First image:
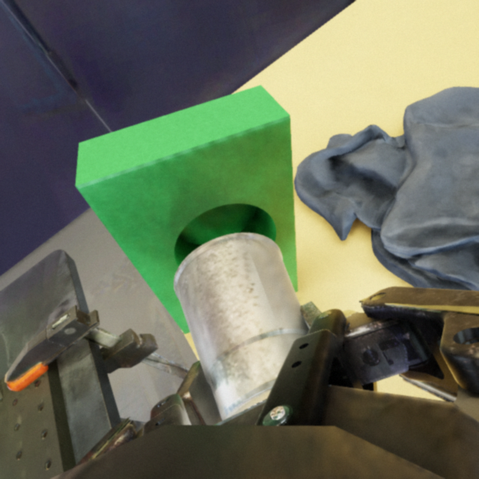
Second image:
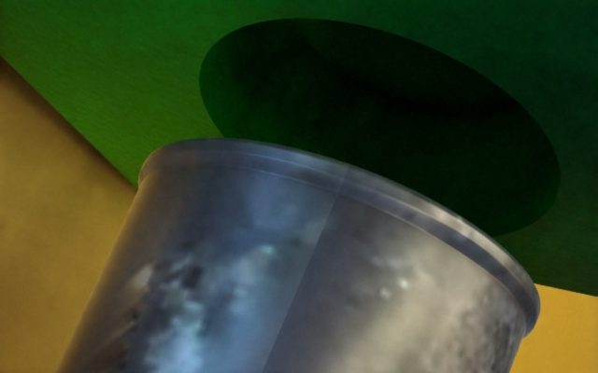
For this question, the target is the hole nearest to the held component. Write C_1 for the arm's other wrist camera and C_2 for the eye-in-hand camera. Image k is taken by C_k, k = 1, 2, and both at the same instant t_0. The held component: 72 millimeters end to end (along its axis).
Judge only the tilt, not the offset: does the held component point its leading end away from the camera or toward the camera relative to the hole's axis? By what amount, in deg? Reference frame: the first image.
1 degree away
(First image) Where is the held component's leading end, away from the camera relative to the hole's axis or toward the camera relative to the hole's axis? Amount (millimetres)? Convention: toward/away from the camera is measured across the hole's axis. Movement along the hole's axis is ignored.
3.7 mm toward
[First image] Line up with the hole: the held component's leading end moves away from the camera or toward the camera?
Away
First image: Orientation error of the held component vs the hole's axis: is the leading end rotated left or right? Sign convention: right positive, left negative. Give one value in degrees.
-1
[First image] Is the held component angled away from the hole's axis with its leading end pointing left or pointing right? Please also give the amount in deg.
1 degree left
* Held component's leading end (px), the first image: (229, 274)
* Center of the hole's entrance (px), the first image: (227, 246)
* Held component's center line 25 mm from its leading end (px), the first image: (243, 310)
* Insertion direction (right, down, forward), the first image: [-0.30, -0.69, 0.66]
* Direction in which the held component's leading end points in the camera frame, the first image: [-0.31, -0.68, 0.66]
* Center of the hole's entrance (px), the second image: (365, 148)
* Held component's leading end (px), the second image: (328, 250)
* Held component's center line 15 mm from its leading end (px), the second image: (295, 335)
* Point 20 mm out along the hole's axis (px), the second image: (327, 240)
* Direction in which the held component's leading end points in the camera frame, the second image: [0.36, -0.84, 0.41]
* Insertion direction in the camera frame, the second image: [0.38, -0.83, 0.41]
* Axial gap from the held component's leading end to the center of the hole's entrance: 23.8 mm
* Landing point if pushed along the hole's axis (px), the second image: (376, 136)
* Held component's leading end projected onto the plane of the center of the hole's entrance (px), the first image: (219, 245)
